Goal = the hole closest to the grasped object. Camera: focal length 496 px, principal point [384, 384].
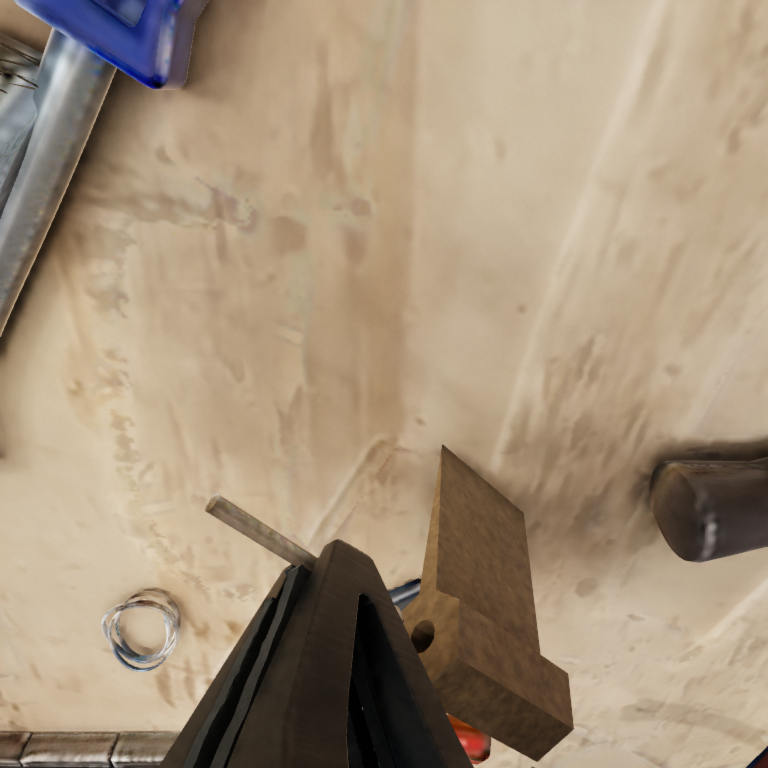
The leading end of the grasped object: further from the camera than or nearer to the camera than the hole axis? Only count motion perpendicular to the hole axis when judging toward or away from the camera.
nearer
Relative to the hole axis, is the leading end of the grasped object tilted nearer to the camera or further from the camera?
further
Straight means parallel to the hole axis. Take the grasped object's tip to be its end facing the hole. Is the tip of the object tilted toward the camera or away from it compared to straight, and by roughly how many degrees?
Away from the camera, 6°
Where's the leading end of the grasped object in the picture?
[402, 622]
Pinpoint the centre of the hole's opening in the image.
[422, 636]
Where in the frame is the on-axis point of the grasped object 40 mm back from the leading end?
[253, 528]
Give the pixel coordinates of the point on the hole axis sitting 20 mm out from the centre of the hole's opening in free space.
[359, 597]
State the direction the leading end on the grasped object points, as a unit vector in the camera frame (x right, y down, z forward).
[0.64, 0.61, 0.47]
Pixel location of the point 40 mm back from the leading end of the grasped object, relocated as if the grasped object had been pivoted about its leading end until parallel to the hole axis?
[243, 524]
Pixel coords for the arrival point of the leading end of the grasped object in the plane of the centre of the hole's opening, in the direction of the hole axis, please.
[447, 650]
